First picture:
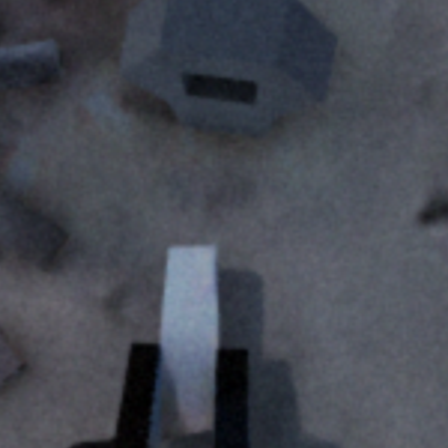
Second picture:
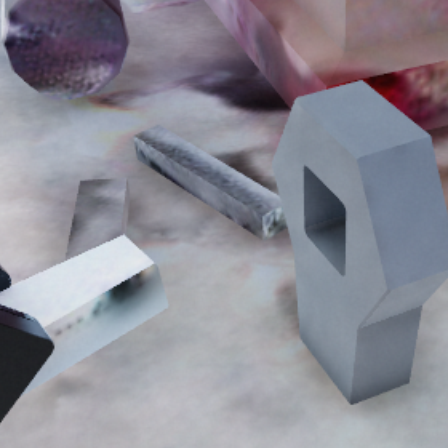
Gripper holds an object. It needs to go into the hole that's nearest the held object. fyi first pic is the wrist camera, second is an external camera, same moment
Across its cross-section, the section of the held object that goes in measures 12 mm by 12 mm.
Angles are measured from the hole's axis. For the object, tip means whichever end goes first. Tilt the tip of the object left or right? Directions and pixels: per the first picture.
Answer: Right
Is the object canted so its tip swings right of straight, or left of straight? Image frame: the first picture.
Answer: Left
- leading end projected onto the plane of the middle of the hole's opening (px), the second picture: (325, 214)
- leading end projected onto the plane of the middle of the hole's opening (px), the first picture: (221, 86)
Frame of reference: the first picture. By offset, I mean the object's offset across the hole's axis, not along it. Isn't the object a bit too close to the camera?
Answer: Yes
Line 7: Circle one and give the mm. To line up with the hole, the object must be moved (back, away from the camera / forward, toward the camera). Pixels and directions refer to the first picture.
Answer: Back, away from the camera, 1.9 mm
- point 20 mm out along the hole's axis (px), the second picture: (229, 251)
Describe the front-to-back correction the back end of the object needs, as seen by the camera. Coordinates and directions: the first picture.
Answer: Leaning toward the camera
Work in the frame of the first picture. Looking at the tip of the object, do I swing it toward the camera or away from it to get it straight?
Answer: Away
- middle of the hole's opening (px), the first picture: (219, 89)
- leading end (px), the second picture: (149, 269)
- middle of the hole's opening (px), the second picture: (324, 220)
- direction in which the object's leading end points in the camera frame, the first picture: [0.03, -0.99, -0.12]
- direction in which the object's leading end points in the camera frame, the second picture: [0.82, -0.47, 0.33]
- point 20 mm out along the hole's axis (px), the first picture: (204, 175)
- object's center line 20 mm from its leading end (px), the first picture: (190, 331)
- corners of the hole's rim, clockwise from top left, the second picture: (303, 162), (346, 206), (345, 279), (304, 233)
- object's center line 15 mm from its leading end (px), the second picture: (74, 309)
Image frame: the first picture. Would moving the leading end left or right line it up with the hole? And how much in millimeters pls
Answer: 0.3 mm left
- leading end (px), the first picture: (193, 243)
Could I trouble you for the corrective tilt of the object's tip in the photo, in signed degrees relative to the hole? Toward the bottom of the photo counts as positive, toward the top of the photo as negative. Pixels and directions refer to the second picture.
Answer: +10°
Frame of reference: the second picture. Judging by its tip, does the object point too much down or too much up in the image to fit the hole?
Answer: up
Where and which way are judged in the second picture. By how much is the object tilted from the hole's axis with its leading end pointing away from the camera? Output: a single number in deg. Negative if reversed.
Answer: 2
